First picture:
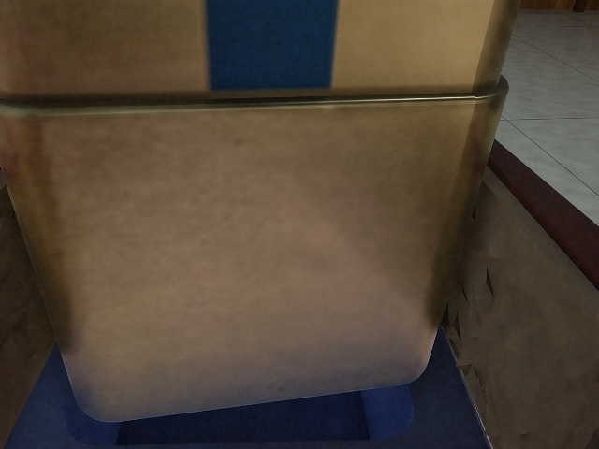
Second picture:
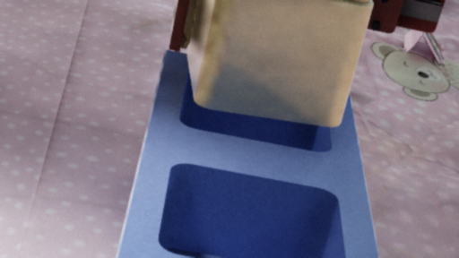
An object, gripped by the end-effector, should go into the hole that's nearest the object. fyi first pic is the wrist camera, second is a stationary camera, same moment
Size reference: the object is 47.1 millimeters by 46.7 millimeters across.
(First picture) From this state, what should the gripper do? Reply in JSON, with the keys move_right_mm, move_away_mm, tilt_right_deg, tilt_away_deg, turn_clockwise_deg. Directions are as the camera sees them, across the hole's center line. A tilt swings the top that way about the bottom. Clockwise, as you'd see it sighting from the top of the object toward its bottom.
{"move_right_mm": 0.0, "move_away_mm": 0.0, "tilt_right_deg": 1, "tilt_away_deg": 1, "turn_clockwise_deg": 7}
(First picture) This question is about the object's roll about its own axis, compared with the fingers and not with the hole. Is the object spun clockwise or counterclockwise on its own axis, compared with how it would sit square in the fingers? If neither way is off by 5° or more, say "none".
Counterclockwise
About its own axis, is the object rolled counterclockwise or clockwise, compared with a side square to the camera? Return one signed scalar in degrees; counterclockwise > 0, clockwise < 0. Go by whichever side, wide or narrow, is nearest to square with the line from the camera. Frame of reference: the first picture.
+6
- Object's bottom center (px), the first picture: (246, 281)
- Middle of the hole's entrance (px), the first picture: (246, 312)
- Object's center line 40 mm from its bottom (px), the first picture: (243, 26)
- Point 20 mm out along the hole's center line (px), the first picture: (246, 214)
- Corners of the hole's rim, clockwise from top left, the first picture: (127, 228), (364, 231), (422, 438), (51, 446)
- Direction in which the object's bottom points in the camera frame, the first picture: [-0.05, 0.81, 0.59]
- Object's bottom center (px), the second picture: (260, 88)
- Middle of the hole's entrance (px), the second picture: (256, 108)
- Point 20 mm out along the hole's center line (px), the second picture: (269, 52)
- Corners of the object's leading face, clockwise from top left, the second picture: (185, 51), (318, 71), (343, 130), (194, 107)
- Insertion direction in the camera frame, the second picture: [-0.19, 0.88, 0.43]
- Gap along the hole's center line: 7 mm
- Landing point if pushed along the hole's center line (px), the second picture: (256, 107)
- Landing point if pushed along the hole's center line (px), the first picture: (246, 312)
